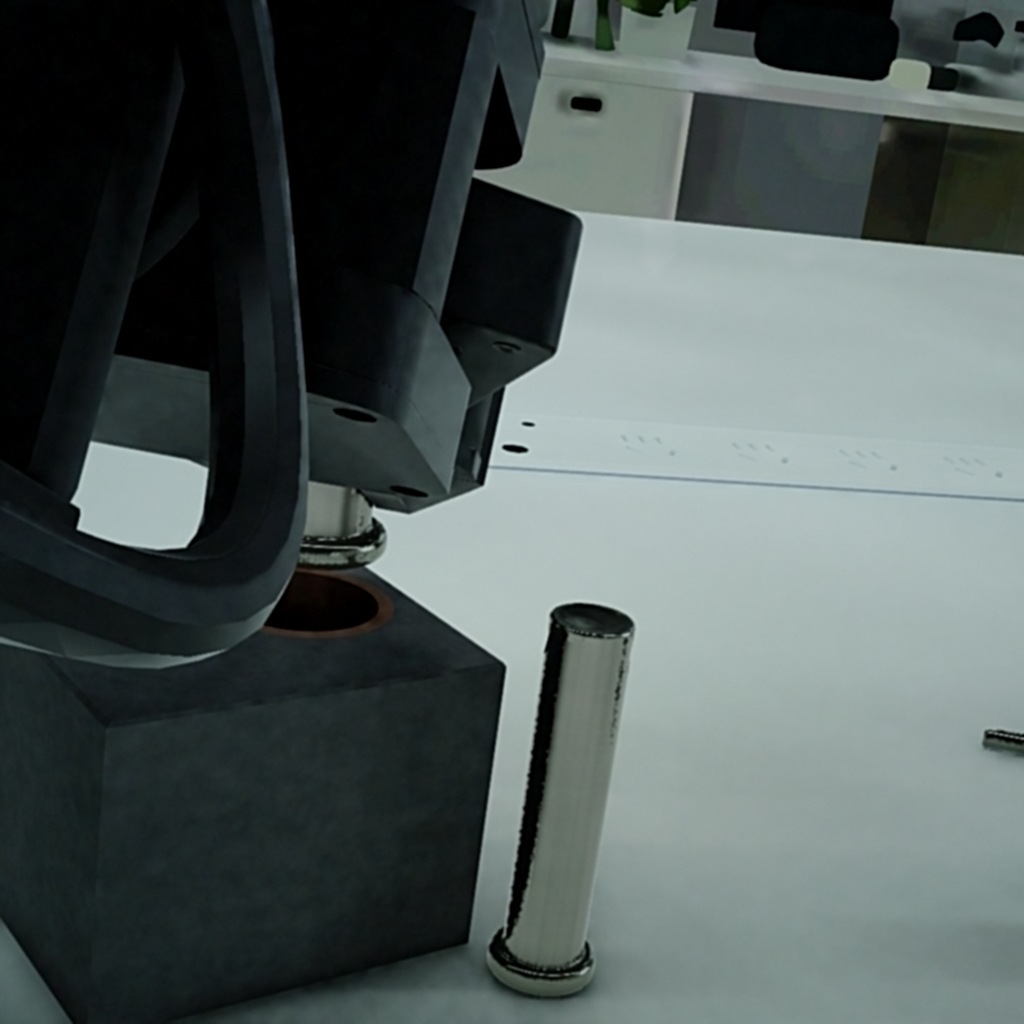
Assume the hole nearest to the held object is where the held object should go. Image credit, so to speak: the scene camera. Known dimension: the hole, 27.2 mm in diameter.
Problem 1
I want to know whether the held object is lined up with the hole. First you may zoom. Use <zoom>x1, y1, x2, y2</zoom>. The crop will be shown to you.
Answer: <zoom>140, 340, 460, 660</zoom>
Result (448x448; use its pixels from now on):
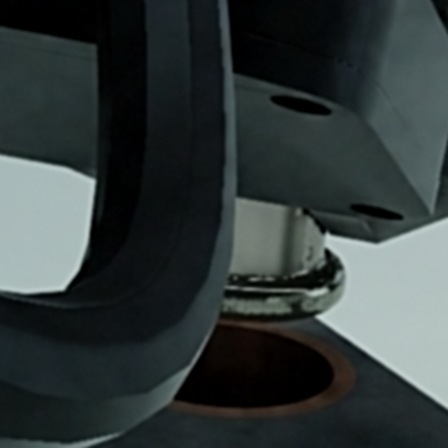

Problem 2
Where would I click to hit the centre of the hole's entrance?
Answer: (222, 364)

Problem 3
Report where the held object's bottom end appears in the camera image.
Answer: (237, 289)

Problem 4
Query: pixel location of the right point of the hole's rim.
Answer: (334, 374)

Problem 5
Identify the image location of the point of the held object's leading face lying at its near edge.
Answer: (234, 325)

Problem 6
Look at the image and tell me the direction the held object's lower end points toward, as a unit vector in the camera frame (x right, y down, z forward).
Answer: [-0.13, 0.95, 0.30]

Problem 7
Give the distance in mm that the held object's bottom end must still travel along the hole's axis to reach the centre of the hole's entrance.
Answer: 9 mm

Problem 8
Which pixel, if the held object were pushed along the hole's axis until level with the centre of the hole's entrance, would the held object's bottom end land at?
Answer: (230, 358)

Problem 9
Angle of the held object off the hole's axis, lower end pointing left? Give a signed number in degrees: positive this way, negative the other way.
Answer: 0.2

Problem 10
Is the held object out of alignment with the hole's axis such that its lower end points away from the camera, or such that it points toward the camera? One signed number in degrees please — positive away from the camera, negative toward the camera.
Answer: -0.5

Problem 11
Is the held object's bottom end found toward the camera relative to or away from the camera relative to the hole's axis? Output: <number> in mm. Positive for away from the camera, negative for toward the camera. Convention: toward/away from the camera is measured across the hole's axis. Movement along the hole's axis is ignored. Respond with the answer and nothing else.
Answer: 2

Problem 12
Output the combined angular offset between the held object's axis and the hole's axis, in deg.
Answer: 0.5°
